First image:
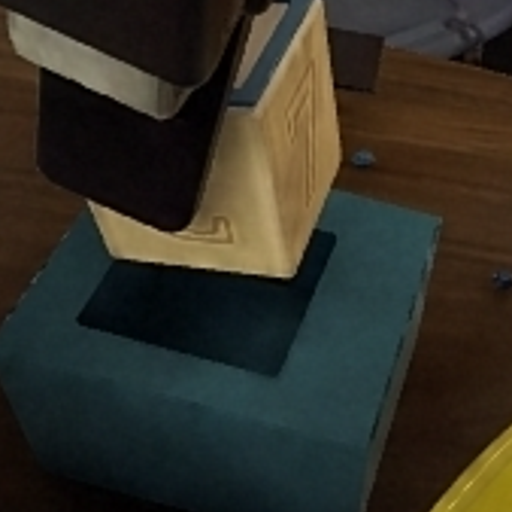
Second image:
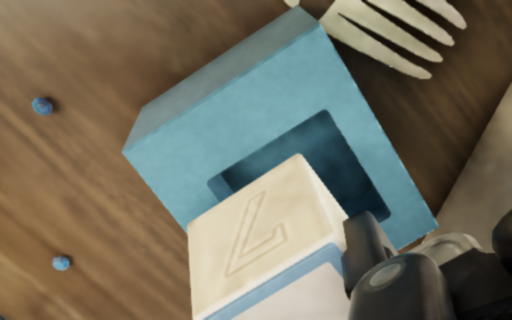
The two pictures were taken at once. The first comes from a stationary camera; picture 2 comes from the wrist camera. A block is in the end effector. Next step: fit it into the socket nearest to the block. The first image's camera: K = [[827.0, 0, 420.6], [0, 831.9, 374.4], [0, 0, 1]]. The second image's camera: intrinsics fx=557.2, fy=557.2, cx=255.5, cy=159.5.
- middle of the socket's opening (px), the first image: (215, 276)
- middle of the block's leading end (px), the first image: (232, 207)
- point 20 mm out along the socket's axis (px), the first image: (206, 185)
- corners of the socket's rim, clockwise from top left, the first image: (160, 187), (339, 234), (279, 379), (73, 323)
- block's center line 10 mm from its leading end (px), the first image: (219, 157)
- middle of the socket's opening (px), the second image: (301, 199)
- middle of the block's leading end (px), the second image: (277, 230)
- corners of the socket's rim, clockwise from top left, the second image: (204, 182), (325, 106), (392, 215), (279, 281)
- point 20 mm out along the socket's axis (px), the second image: (314, 239)
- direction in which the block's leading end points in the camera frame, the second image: [-0.14, -0.49, 0.86]
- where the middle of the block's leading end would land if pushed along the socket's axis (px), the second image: (274, 211)
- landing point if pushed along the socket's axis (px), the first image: (235, 247)
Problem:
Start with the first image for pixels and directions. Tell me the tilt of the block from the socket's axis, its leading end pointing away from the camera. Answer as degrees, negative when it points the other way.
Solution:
-4
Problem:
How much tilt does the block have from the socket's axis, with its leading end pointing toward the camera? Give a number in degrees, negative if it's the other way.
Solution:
4
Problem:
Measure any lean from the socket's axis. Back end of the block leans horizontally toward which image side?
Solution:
Left
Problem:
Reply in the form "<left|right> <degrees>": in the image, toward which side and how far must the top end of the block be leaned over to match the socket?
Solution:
right 9
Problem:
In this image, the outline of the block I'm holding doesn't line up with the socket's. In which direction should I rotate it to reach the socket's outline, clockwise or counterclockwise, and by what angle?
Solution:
Clockwise, 2°.
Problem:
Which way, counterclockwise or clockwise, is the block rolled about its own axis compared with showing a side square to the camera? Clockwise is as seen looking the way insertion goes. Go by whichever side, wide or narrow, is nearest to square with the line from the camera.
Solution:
clockwise
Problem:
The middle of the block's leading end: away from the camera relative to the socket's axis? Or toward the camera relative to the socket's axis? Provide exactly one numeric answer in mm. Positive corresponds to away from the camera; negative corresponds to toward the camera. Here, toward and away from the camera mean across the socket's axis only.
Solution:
6.3
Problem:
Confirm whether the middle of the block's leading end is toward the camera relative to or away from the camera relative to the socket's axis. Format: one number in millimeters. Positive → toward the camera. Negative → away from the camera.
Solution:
-6.3
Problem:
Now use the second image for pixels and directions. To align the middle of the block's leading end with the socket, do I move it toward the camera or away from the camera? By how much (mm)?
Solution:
toward, 1.5 mm
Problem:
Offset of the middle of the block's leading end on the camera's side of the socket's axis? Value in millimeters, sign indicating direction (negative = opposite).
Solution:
-1.5
